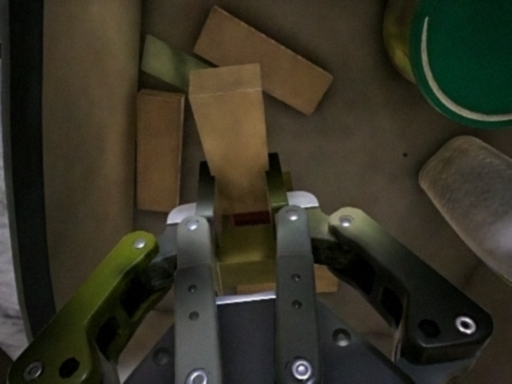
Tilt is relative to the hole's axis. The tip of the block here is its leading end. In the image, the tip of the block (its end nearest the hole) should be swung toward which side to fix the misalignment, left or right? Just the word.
left
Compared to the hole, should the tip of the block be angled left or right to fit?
Left.
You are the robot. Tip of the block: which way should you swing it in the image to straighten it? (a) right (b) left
b
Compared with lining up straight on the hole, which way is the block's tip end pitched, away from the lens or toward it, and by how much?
Toward the lens, 7°
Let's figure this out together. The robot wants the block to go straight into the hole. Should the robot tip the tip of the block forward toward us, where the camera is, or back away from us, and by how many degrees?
Back away from us, 7 degrees.
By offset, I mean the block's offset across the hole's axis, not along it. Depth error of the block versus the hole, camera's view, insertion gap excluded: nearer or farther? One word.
farther
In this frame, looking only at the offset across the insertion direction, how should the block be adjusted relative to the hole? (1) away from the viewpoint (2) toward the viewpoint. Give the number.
2
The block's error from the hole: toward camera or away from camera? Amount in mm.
Away from camera, 5 mm.
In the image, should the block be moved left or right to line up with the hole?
Right
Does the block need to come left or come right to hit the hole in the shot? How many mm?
Right, 4 mm
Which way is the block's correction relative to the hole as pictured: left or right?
Right
